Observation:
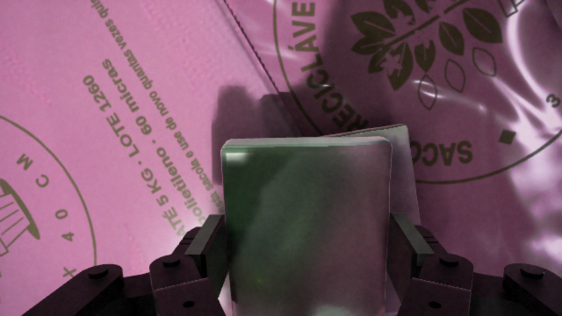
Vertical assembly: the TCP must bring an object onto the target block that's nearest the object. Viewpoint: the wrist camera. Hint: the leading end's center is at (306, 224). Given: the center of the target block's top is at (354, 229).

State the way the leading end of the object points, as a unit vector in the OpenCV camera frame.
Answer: [0.05, -0.25, 0.97]

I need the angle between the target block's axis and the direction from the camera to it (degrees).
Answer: 17 degrees

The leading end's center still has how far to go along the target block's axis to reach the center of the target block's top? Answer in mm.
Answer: 8 mm

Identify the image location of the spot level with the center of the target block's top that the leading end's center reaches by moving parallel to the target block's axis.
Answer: (305, 219)

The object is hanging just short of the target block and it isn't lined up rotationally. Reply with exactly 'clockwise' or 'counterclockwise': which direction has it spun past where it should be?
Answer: clockwise

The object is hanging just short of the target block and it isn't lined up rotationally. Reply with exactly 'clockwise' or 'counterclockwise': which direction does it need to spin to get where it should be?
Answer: counterclockwise

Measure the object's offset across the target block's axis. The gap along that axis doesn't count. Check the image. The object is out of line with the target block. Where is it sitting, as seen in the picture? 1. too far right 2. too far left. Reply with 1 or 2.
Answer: 2

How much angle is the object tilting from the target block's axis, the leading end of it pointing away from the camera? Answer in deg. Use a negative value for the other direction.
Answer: -9

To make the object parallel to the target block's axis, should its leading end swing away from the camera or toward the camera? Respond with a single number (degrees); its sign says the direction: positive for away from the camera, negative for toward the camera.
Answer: 9

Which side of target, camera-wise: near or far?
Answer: Near.

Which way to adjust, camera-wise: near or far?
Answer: Far.
